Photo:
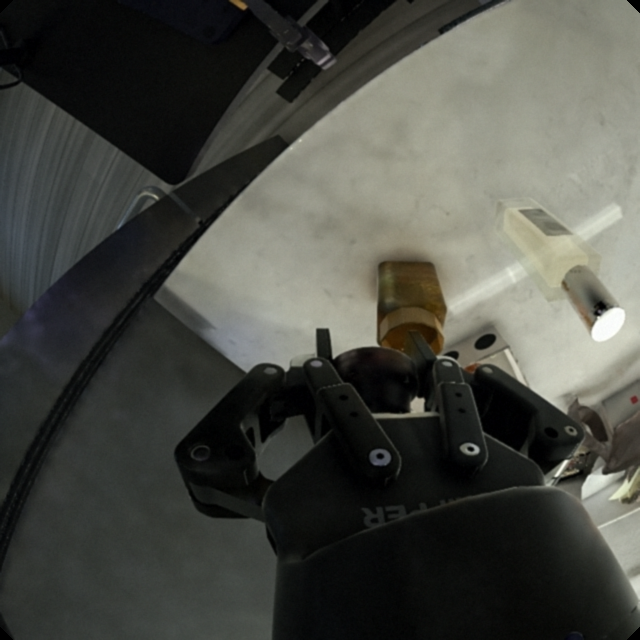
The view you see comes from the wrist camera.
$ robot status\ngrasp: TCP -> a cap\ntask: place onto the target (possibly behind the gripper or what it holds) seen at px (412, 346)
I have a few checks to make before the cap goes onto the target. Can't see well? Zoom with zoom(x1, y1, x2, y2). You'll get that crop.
zoom(250, 250, 470, 470)
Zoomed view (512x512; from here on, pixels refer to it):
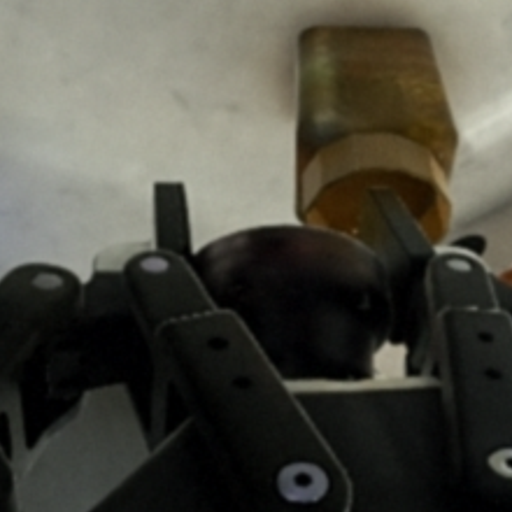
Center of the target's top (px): (377, 223)
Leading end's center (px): (281, 282)
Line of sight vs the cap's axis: 54°
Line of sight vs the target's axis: 46°
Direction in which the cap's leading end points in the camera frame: [0.07, -0.69, 0.72]
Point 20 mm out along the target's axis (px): (384, 284)
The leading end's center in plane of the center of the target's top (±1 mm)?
No
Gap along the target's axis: 26.2 mm
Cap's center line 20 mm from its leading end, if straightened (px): (279, 358)
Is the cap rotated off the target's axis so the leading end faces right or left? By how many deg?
Left, 3°
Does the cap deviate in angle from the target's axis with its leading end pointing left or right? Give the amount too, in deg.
Left, 3°
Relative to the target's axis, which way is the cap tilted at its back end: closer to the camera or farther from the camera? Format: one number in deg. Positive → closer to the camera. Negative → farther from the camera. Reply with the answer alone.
-4
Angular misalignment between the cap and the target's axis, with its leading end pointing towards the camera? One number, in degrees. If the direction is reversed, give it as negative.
4
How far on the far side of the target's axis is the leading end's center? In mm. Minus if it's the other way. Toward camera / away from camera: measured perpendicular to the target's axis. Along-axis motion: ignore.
-10.1
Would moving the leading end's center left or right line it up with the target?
Right
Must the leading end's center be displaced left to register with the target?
No
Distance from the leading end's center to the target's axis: 25.8 mm
